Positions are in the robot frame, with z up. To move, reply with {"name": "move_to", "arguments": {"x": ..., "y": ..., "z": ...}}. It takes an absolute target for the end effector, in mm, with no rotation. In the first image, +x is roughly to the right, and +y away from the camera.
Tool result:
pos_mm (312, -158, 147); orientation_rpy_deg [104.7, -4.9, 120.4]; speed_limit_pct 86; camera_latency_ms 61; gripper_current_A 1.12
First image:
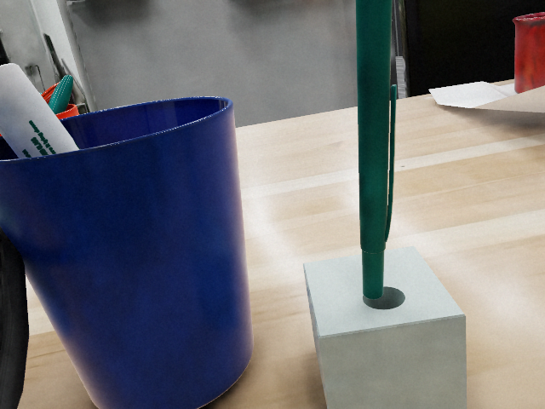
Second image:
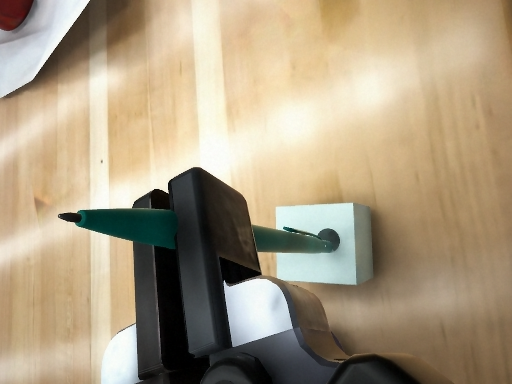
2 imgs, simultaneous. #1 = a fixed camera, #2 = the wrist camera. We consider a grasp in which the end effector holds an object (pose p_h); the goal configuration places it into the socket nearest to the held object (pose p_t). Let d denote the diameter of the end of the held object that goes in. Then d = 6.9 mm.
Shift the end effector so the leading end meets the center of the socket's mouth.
{"name": "move_to", "arguments": {"x": 315, "y": -157, "z": 145}}

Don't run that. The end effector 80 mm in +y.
{"name": "move_to", "arguments": {"x": 312, "y": -78, "z": 147}}
